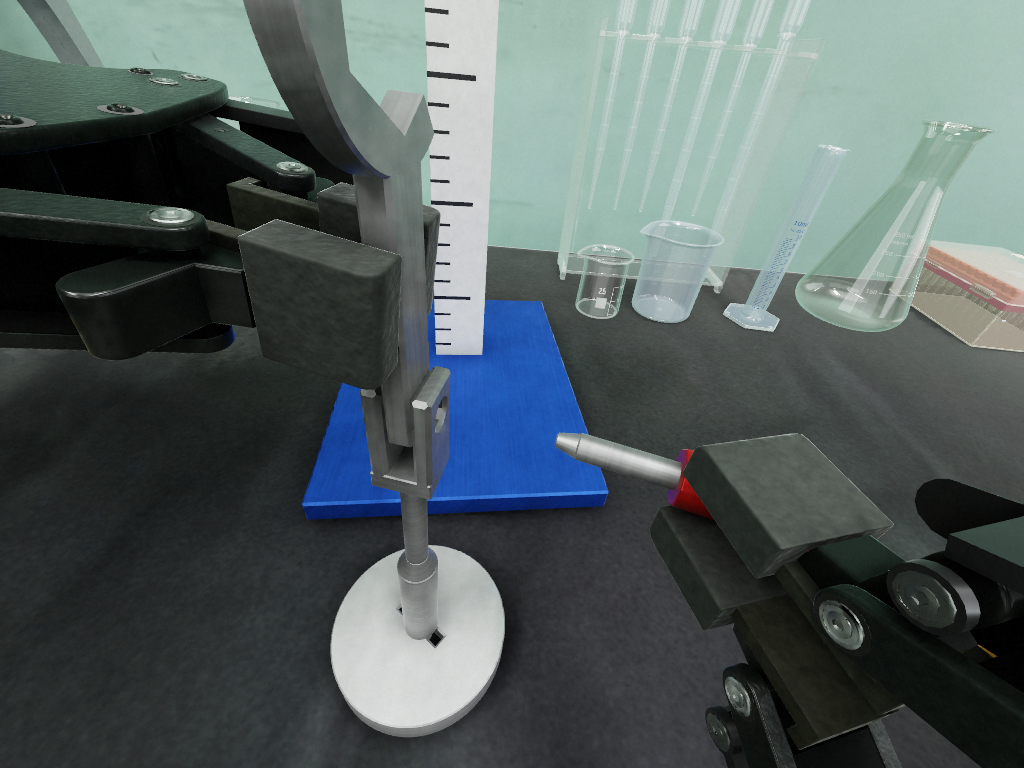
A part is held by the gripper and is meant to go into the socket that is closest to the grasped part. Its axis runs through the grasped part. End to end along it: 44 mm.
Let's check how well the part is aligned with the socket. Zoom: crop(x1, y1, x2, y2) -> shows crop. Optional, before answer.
crop(410, 280, 750, 620)
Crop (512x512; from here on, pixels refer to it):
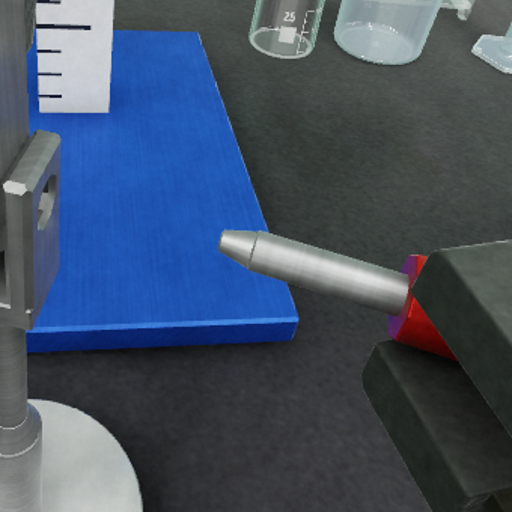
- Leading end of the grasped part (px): [219, 239]
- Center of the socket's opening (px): [46, 201]
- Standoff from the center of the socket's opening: 22.0 mm
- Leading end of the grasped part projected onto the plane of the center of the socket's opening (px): [47, 199]
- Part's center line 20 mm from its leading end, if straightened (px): [385, 278]
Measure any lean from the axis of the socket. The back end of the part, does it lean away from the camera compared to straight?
No
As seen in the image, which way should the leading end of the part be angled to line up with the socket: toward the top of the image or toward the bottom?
bottom
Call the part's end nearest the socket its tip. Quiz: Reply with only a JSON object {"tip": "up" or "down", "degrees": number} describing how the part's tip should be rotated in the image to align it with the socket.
{"tip": "down", "degrees": 4}
